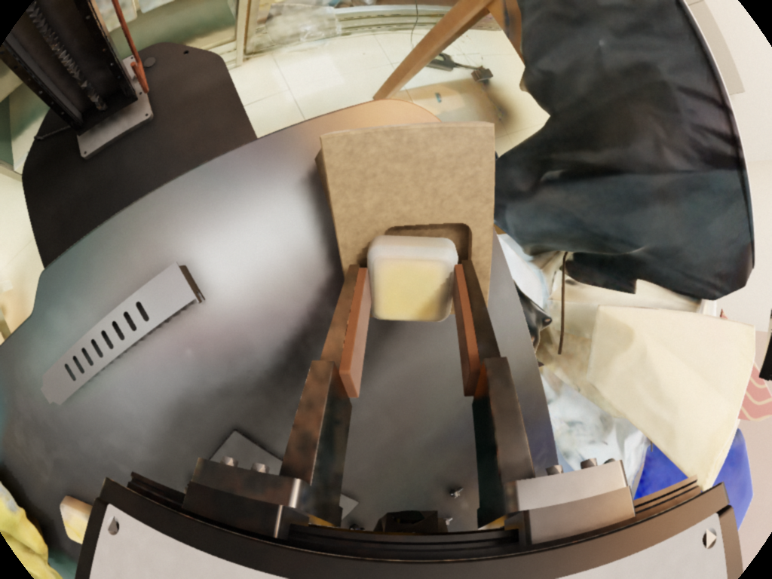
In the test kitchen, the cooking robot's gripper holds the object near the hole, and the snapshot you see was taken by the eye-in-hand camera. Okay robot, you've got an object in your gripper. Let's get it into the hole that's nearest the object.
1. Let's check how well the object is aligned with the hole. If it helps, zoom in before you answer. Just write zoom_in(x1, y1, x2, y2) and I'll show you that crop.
zoom_in(290, 160, 500, 370)
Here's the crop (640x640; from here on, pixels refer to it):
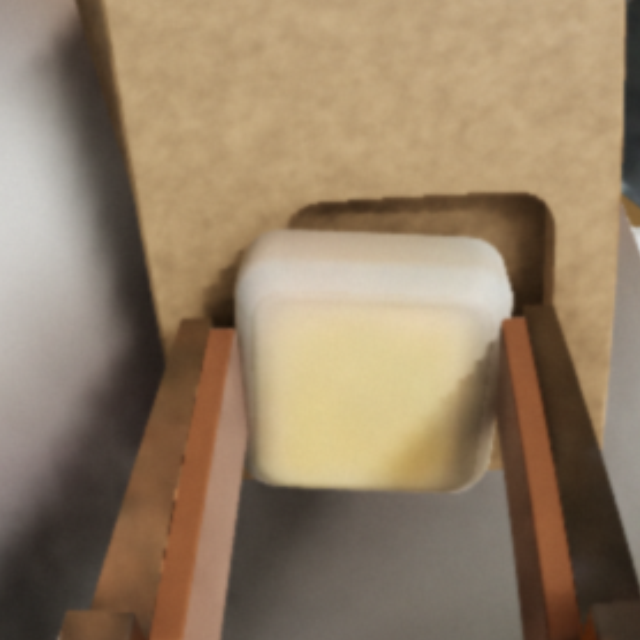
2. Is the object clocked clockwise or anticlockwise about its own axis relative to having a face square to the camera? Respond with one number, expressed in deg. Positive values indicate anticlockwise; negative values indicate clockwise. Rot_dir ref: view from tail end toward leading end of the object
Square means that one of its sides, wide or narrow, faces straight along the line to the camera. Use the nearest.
-2
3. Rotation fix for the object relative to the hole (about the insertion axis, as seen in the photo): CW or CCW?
CCW
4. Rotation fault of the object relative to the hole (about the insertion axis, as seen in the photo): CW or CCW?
CW
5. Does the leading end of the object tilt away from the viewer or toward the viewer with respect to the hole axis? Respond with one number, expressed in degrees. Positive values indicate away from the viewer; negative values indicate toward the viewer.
0
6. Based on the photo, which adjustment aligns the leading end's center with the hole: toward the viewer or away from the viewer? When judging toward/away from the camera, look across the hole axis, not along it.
toward
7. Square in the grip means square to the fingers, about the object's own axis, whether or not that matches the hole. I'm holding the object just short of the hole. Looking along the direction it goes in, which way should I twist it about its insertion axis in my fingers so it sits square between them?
Counterclockwise
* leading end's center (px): (369, 345)
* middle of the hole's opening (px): (423, 319)
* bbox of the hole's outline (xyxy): [278, 190, 556, 433]
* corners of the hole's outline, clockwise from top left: (278, 203), (556, 190), (547, 422), (304, 433)
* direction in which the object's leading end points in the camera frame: [0.08, -0.54, 0.84]
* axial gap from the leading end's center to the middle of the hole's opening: 1.3 mm
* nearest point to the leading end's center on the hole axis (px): (423, 324)
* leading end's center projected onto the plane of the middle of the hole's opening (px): (369, 341)
